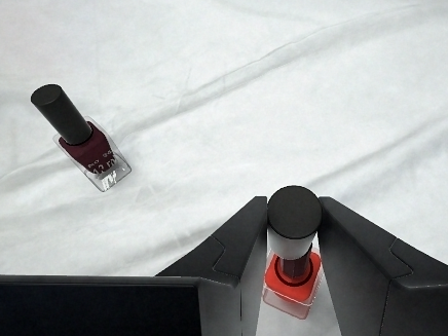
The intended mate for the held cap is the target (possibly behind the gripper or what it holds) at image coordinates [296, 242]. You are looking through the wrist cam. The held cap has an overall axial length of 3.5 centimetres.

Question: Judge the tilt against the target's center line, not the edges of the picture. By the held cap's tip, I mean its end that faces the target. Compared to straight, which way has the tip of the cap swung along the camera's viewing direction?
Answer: Away from the camera
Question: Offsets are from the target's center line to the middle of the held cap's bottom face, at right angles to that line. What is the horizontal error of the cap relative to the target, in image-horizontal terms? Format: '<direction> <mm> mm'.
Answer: left 3 mm
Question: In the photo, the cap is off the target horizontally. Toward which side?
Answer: The left side
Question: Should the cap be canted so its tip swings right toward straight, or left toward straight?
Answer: Right
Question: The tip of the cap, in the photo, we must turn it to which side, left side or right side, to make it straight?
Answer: right
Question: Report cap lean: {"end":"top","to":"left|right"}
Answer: {"end":"top","to":"right"}
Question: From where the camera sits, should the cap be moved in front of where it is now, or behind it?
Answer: in front
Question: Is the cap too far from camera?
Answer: Yes
